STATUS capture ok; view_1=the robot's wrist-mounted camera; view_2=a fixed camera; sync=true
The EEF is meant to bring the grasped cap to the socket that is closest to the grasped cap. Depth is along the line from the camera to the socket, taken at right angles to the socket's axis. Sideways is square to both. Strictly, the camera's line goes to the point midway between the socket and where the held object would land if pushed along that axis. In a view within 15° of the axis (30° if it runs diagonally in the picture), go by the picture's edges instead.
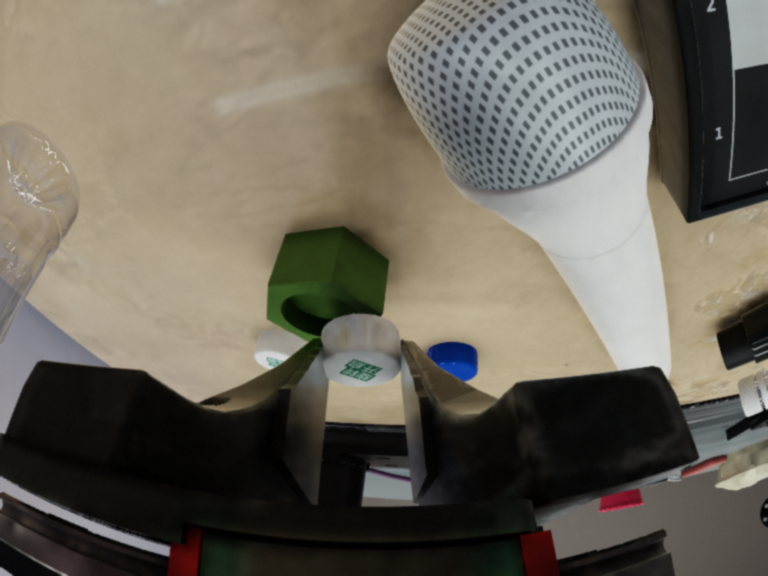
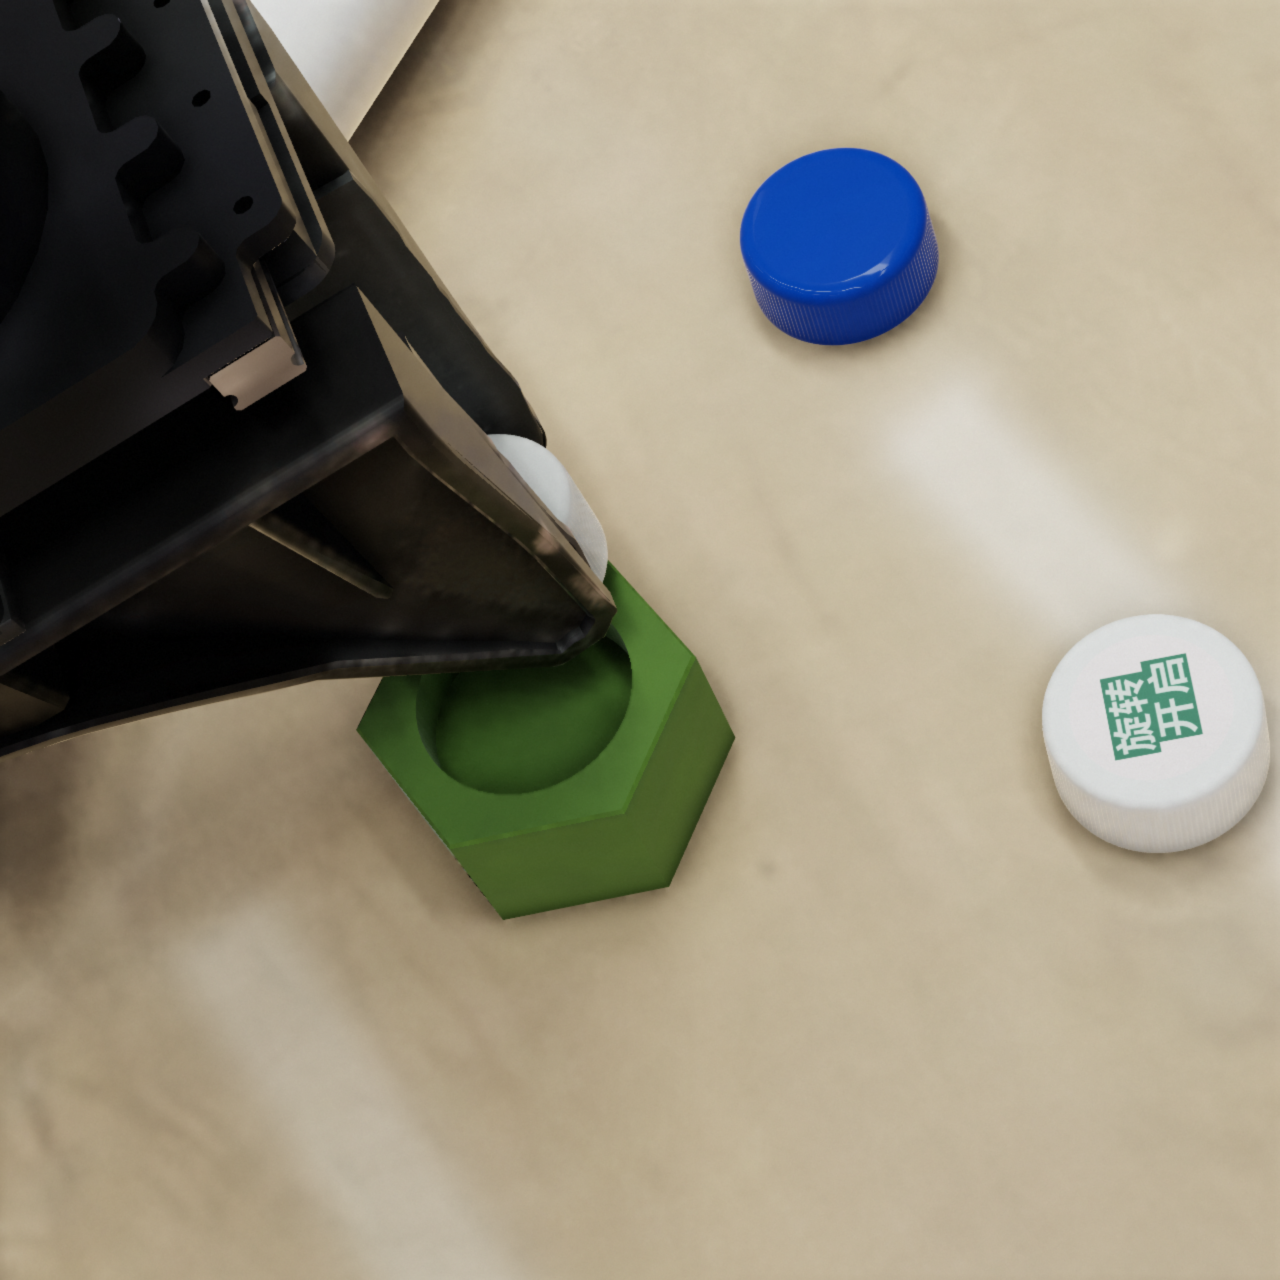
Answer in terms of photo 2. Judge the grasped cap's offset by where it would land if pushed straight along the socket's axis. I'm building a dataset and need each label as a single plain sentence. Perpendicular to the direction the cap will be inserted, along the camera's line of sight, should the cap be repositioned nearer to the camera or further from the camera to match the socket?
It should be repositioned nearer to the camera.
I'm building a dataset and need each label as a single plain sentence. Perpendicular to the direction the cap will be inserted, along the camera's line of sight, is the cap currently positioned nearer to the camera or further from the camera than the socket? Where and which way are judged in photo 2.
It is positioned further from the camera.
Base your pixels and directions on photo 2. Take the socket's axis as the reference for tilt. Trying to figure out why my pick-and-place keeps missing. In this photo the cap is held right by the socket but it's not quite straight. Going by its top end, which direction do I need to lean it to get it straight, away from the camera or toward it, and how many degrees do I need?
Toward the camera, 8°
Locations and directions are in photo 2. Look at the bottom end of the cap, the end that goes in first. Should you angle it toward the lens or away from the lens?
away
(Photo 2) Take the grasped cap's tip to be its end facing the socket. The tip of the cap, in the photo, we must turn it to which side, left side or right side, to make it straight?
left
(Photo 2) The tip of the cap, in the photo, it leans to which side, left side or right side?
right
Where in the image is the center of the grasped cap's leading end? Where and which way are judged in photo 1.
[360, 335]
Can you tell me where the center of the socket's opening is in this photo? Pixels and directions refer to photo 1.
[320, 317]
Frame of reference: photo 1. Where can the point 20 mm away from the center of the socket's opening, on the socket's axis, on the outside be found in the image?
[310, 364]
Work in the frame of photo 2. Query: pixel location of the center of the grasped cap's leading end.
[509, 578]
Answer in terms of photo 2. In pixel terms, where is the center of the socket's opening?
[523, 692]
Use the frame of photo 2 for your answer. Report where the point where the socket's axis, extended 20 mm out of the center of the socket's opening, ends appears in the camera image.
[480, 624]
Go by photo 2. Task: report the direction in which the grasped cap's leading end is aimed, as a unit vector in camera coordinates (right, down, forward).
[0.34, 0.54, 0.77]
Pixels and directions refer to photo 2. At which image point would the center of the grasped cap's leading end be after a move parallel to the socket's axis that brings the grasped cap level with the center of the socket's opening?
[516, 590]
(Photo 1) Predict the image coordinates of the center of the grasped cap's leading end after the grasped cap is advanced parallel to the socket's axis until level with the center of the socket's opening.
[361, 327]
